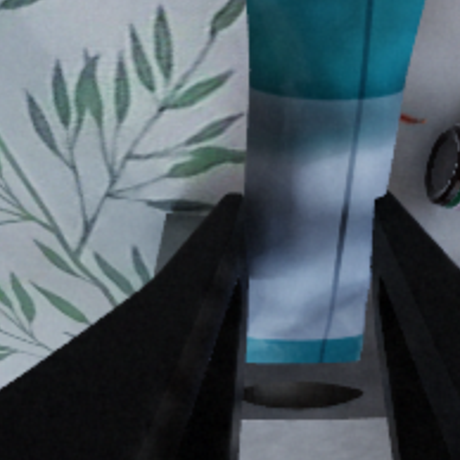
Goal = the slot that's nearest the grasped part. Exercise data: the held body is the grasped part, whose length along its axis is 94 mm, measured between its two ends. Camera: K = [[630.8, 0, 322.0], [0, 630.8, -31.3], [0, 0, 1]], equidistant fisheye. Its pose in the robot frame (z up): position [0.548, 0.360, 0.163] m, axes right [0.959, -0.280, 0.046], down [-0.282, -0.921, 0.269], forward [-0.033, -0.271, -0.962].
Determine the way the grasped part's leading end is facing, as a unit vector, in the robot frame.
[-0.35, -0.93, -0.09]

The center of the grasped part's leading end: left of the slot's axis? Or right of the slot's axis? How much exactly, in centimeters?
0.05 cm left

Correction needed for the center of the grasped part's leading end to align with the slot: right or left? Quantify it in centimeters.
0.05 cm right

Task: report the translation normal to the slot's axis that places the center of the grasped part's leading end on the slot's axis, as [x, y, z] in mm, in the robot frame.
[0.7, -0.3, -2.9]

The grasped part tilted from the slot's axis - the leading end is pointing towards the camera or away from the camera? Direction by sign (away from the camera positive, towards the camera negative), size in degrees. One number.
5

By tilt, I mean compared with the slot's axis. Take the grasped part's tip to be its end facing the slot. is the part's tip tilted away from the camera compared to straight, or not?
yes

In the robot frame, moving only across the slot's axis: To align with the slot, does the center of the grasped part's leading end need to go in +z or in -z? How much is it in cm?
0.29 cm -z

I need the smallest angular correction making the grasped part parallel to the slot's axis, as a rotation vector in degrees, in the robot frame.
[-5, 2, 0]

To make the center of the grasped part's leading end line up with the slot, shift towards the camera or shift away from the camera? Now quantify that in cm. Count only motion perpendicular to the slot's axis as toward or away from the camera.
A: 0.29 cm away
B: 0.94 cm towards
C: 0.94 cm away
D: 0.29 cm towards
A

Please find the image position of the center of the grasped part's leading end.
(299, 361)

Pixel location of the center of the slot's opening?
(297, 395)

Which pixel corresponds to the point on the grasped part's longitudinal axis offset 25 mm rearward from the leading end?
(307, 290)

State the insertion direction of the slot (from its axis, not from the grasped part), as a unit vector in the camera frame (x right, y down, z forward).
[-0.08, 0.96, 0.27]

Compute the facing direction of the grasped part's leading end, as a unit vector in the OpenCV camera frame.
[-0.08, 0.93, 0.35]

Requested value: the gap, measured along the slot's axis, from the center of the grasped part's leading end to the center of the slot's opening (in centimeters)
1.68

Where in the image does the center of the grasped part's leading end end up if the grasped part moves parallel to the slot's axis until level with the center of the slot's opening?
(294, 404)

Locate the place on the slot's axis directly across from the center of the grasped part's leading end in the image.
(302, 352)
